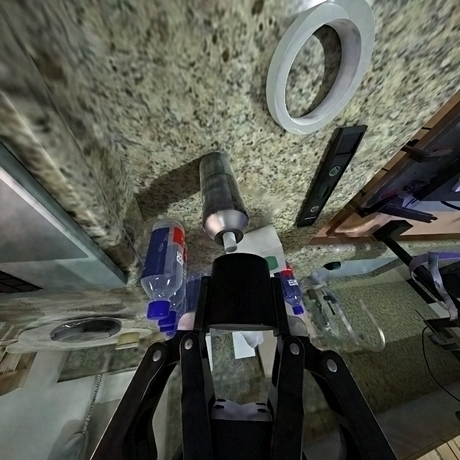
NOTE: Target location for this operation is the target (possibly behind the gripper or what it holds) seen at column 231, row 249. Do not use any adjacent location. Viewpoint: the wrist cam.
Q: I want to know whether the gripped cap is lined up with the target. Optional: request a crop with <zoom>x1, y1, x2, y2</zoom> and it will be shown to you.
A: <zoom>190, 230, 290, 330</zoom>
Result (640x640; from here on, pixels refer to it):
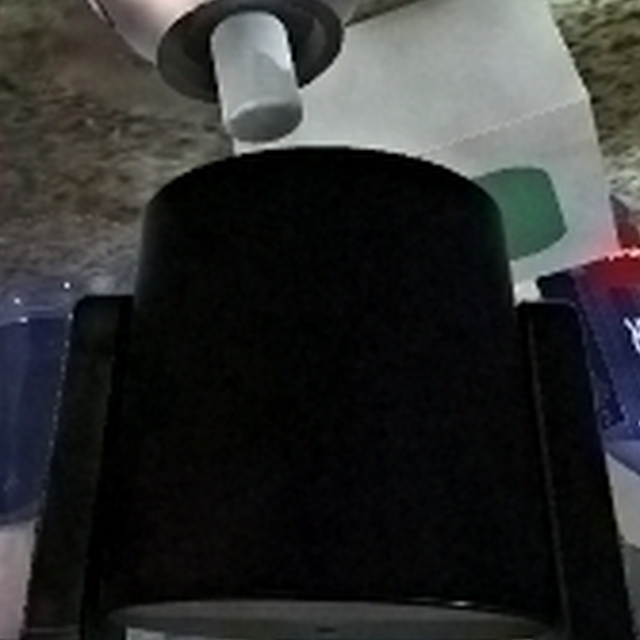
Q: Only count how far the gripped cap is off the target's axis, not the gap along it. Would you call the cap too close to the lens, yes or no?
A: No
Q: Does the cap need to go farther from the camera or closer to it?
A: Closer to the camera, by 6.4 mm.
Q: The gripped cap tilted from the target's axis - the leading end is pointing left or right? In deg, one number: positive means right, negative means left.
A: 11
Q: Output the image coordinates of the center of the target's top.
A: (265, 126)
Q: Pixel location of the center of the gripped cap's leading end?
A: (320, 234)
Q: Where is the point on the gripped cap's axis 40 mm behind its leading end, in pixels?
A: (326, 555)
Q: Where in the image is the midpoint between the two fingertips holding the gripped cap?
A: (322, 299)
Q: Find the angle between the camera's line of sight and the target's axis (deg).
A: 59 deg
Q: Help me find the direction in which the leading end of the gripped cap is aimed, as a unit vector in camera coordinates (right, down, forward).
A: [0.03, -0.78, 0.62]
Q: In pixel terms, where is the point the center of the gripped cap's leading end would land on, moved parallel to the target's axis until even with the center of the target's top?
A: (300, 141)
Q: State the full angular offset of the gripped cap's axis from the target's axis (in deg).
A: 11 deg
